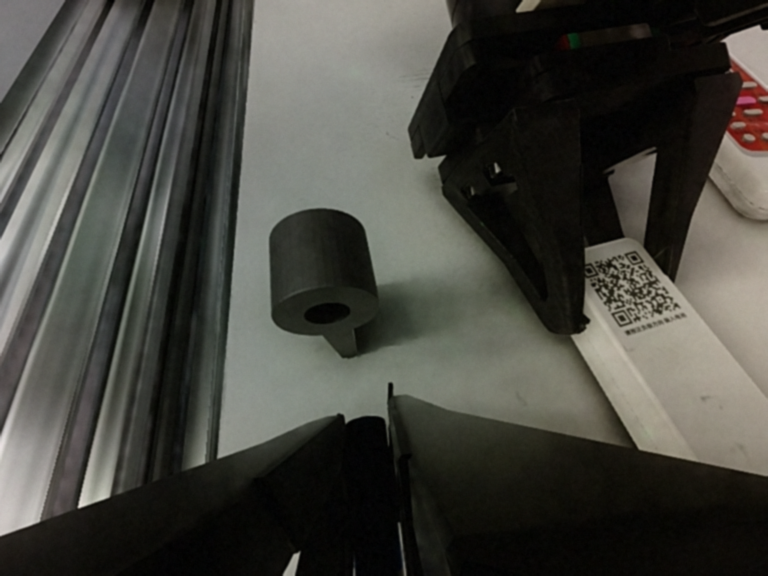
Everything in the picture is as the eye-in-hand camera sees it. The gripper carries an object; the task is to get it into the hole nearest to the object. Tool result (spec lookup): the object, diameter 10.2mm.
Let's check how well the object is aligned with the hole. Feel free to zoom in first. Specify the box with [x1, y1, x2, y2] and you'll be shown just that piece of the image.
[120, 196, 500, 576]
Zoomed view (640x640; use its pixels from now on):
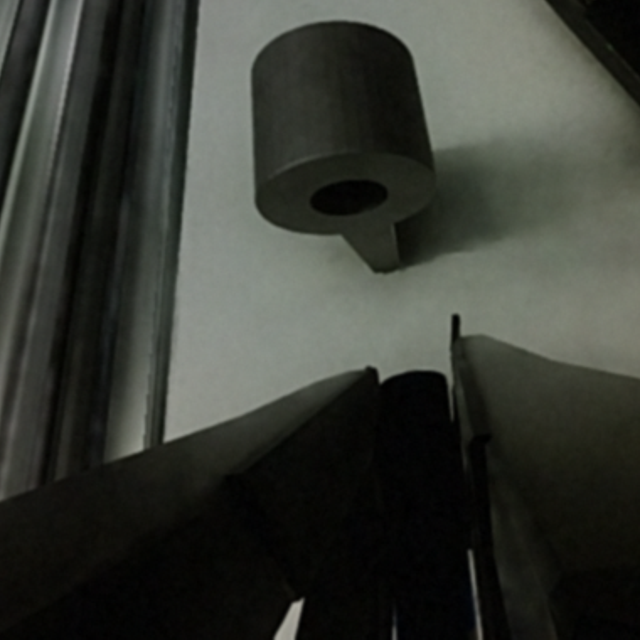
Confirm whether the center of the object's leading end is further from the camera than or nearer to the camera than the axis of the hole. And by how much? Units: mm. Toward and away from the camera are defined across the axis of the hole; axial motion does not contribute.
further, 4.3 mm
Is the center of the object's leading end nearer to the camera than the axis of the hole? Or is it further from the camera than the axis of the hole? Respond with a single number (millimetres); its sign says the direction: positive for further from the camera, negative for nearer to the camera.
4.3
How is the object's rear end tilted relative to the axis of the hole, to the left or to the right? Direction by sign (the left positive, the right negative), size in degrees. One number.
3.4
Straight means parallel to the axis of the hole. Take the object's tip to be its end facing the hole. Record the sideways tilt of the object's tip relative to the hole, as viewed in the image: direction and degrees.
Right, 3.4°
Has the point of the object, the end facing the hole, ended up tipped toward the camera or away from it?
Away from it
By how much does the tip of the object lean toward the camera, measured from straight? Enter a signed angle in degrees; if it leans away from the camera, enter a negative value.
-6.2°
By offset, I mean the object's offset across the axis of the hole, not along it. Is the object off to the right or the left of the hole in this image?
The right
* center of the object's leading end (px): (412, 372)
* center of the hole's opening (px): (349, 198)
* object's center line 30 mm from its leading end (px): (436, 619)
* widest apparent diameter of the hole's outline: 78 px
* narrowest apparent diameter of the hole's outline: 34 px
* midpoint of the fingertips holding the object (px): (415, 404)
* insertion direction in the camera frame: [-0.18, -0.85, 0.49]
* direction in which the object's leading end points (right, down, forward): [-0.13, -0.80, 0.58]
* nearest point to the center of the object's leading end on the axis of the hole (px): (370, 375)
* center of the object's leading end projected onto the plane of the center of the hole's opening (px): (386, 204)
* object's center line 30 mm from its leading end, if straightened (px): (449, 613)
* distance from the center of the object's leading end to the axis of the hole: 7.6 mm
